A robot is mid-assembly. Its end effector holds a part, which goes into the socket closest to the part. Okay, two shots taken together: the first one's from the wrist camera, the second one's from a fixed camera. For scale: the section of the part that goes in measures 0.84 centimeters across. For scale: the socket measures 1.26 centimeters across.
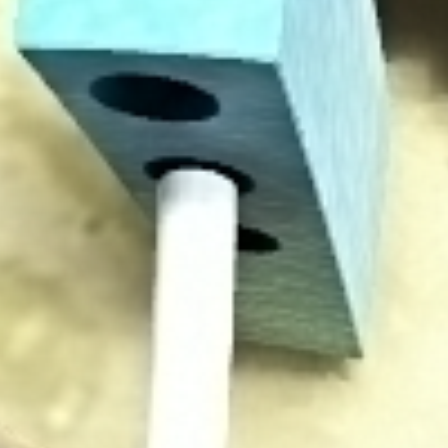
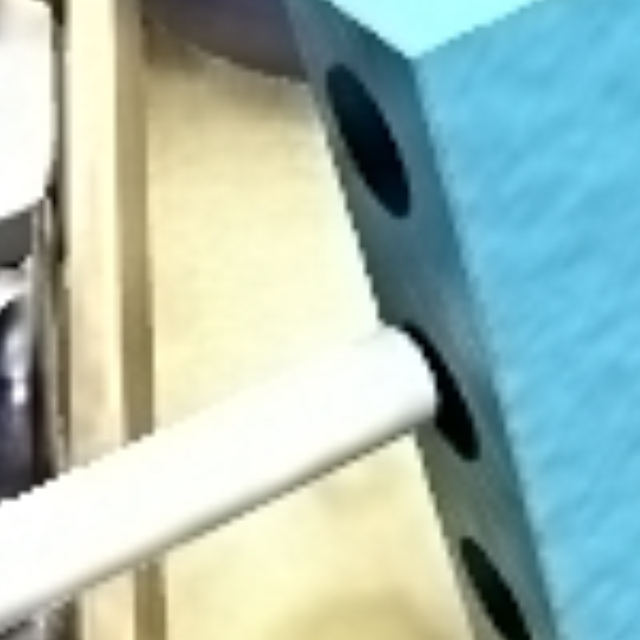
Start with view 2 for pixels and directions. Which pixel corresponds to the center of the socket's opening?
[438, 392]
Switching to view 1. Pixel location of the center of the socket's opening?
[199, 177]
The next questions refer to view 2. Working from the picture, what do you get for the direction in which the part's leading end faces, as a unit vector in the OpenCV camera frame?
[0.86, -0.36, 0.35]
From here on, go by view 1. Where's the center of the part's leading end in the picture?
[197, 182]
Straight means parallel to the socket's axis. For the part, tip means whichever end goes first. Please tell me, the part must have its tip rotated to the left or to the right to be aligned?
To the right.
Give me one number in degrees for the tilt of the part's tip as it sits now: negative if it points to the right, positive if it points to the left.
+4°
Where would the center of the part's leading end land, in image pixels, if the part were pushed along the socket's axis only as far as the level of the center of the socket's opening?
[199, 167]
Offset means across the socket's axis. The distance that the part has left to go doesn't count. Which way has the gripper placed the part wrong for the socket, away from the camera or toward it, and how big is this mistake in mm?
Toward the camera, 3.5 mm.
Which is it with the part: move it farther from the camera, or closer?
Move it farther from the camera, 3.5 mm.
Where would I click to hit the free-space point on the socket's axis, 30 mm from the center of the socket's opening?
[168, 418]
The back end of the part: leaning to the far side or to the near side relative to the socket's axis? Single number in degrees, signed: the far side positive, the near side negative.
-6
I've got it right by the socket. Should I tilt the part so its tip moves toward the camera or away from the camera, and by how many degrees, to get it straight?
Tip toward the camera, 6°
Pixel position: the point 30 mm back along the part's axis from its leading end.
[186, 428]
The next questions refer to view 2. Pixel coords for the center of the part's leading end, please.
[411, 372]
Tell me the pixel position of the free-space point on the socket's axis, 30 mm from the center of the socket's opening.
[98, 559]
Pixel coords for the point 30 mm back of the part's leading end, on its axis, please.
[65, 537]
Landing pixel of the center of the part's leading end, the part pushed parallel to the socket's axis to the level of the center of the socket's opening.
[432, 362]
